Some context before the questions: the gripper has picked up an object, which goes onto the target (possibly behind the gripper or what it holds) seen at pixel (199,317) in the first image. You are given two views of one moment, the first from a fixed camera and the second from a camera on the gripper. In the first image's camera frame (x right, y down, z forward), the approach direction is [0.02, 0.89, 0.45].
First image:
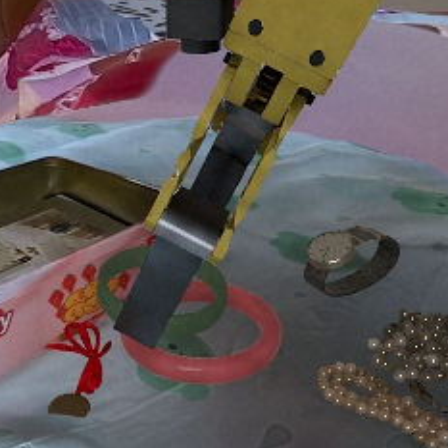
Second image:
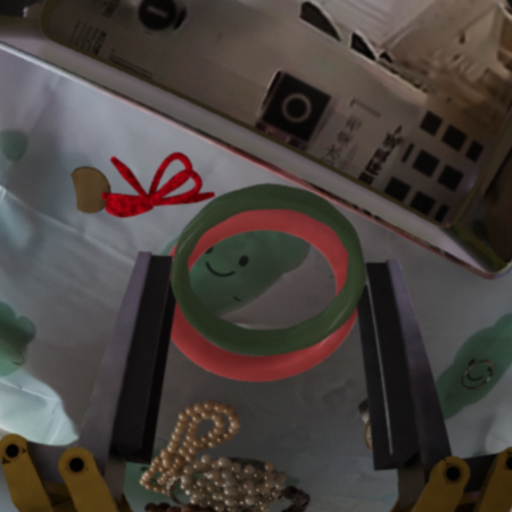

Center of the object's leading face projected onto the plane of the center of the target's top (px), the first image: (160, 309)
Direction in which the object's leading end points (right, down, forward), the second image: [0.04, -0.42, 0.91]

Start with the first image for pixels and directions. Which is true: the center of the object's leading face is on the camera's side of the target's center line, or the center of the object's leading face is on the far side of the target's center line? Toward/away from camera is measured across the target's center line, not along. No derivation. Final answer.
Far side

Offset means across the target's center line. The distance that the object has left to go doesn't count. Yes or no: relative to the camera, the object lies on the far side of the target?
Yes
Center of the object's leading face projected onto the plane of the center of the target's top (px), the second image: (266, 258)
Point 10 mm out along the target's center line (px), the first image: (200, 301)
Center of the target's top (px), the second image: (261, 307)
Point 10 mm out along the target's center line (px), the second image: (263, 320)
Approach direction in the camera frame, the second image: [0.00, -0.31, 0.95]
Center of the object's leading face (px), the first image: (160, 298)
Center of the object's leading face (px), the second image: (268, 267)
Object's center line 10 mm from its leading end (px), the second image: (269, 283)

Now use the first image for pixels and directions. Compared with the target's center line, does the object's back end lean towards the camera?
Yes

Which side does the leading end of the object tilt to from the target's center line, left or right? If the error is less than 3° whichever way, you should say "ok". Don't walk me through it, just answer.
Left

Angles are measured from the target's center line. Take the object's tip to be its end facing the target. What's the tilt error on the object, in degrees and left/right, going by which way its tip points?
6° left

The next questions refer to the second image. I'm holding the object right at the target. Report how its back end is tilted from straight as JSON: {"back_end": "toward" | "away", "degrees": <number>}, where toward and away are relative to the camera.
{"back_end": "away", "degrees": 7}
